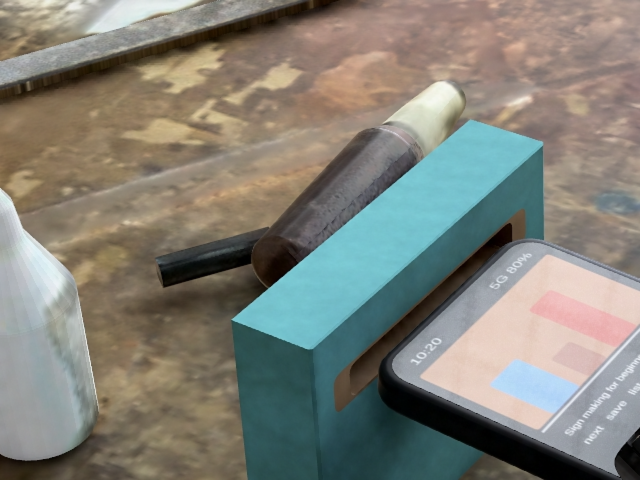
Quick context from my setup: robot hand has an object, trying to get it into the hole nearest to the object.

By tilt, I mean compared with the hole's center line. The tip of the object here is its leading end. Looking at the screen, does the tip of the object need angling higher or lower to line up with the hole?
Lower
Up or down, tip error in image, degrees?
Up 3°
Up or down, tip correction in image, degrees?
Down 3°
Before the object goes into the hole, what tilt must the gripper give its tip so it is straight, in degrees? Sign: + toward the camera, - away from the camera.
-4°
